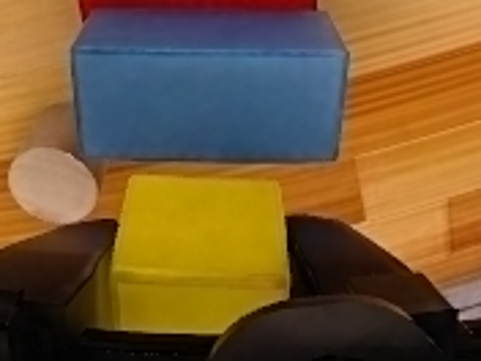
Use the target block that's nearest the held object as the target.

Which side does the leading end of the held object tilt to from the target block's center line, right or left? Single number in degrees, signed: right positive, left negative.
0

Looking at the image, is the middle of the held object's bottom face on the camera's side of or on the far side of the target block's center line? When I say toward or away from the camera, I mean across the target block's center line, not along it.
far side

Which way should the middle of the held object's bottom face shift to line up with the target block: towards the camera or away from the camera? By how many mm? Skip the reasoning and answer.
towards, 20.7 mm

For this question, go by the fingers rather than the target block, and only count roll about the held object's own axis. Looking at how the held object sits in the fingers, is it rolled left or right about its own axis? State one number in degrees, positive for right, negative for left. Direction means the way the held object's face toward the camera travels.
2

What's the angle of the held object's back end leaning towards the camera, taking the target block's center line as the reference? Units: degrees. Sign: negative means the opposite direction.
0

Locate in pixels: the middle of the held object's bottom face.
(202, 228)

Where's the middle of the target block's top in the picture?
(208, 111)

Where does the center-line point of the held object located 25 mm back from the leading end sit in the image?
(199, 314)

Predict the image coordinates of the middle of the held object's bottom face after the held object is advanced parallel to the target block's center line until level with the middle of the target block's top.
(203, 188)

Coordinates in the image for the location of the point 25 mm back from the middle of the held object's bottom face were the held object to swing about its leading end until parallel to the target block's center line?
(198, 313)
